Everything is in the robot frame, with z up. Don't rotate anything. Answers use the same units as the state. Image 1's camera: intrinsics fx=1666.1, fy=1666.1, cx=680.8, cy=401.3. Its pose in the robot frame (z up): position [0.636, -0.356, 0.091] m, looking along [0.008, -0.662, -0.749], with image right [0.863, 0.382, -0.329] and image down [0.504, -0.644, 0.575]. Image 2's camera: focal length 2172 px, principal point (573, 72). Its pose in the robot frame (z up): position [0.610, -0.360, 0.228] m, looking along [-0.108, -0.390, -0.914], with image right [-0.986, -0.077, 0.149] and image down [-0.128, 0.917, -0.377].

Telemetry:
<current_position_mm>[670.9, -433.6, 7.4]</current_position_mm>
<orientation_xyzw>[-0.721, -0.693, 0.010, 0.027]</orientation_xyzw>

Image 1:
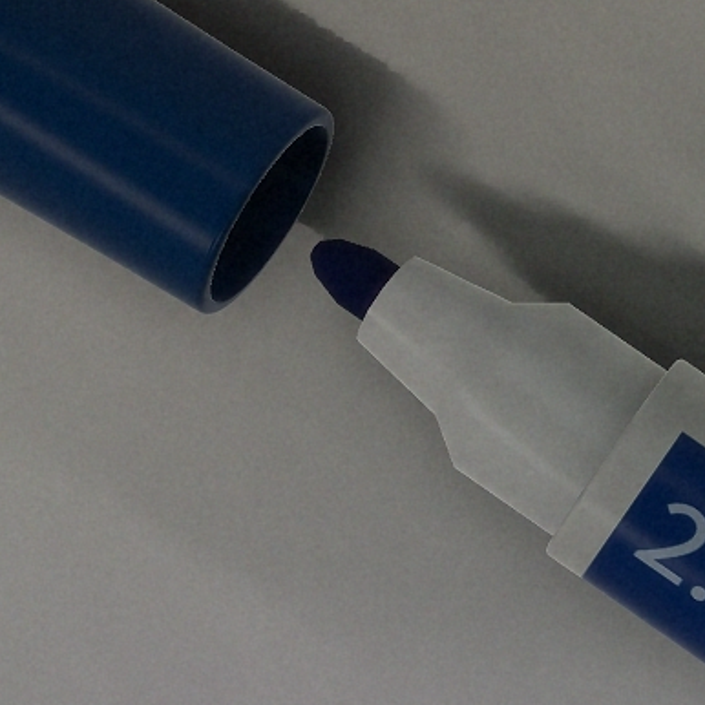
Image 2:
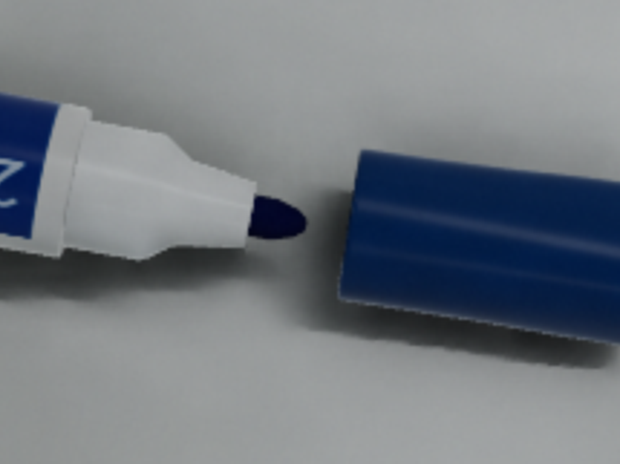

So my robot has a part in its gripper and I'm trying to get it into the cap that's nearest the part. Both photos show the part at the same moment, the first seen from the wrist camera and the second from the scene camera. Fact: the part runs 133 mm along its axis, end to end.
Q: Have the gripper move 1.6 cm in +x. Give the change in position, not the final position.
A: [16.0, 0.0, 0.0]
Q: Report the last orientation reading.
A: [-0.721, -0.693, 0.010, 0.027]
